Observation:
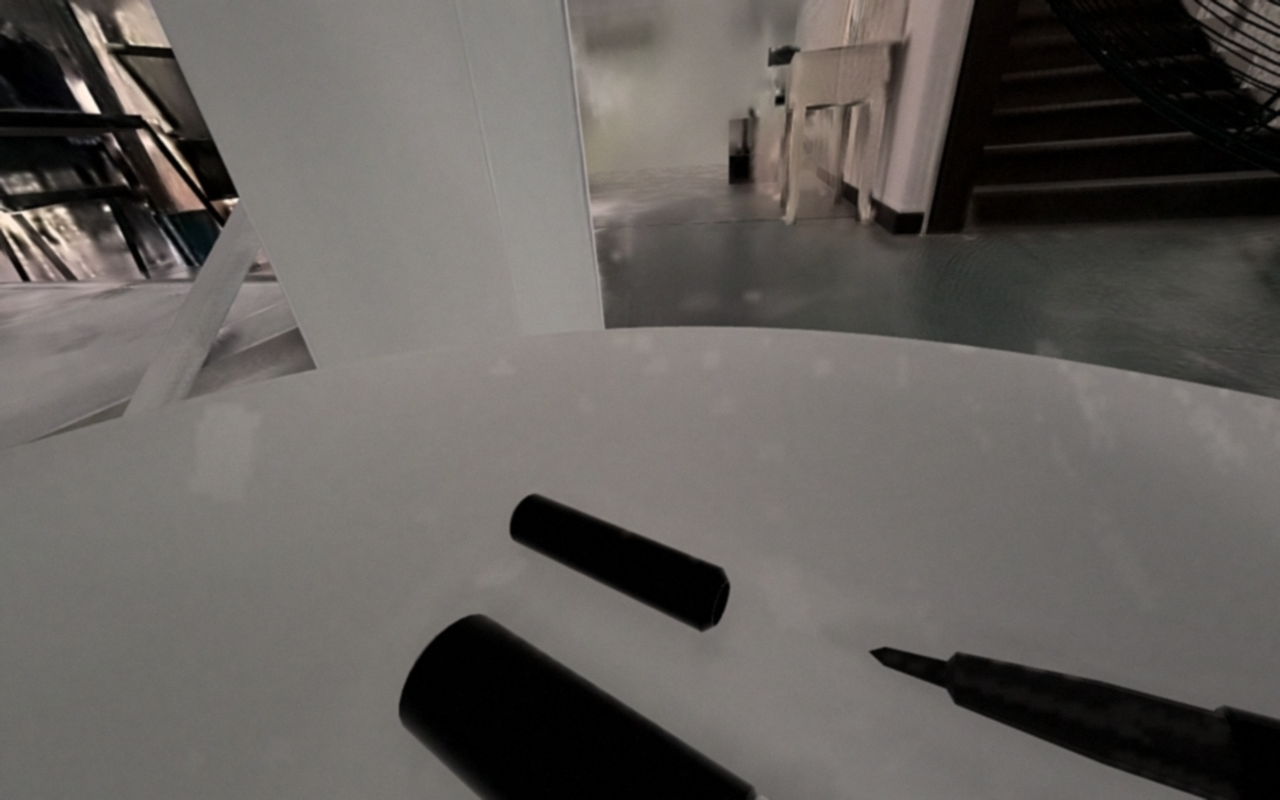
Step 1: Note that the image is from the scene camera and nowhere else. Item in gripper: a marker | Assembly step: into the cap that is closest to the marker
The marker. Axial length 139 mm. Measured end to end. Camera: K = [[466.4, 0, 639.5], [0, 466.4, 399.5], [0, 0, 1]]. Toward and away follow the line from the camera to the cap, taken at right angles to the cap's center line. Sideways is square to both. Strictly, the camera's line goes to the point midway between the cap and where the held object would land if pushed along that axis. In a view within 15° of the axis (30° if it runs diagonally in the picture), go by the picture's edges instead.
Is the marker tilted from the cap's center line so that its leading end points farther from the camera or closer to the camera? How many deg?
12° farther
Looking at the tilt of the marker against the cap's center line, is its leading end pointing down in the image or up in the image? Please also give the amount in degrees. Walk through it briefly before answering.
Leading end at x=868, y=651
20 mm back along its center line: x=1064, y=710
If it were straight, that would be at x=1055, y=731
The difference has a component of 22.2 px up in the image
At about 9.56 px/mm, that's 22.2 / 9.56 = 2.3 mm
Its tail end leans asin(2.3 / 20) = 7° that way, so its leading end points down in the image
Answer: 7° down
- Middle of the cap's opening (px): x=721, y=603
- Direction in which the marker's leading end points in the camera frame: [-0.79, 0.00, 0.61]
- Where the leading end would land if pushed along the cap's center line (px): x=726, y=590
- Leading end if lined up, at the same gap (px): x=865, y=667
